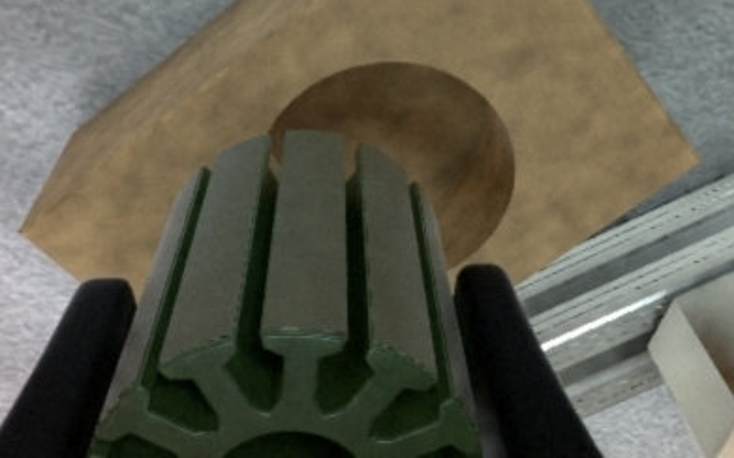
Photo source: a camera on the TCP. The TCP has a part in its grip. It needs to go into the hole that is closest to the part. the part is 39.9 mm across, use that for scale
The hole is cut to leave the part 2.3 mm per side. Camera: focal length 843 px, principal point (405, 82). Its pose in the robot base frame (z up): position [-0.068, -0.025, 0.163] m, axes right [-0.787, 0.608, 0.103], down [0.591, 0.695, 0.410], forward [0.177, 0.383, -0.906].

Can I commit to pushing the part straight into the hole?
No. Shift the part 13.9 mm right and 2.0 mm away from the camera. Then slide it straight in.

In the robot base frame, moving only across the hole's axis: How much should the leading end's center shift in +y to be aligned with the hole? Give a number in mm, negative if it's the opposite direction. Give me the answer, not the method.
9.7

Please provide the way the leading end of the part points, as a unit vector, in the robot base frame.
[-0.01, 0.04, -1.00]

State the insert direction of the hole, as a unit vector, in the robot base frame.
[0.00, 0.00, -1.00]
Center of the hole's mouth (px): (387, 181)
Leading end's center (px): (303, 250)
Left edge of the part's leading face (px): (166, 261)
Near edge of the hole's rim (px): (380, 62)
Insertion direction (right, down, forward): [-0.10, -0.41, 0.91]

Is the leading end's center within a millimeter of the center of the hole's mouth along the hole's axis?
No
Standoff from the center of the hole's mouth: 20.6 mm
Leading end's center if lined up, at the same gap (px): (398, 253)
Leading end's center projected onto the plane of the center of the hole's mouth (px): (304, 178)
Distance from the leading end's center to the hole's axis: 14.1 mm
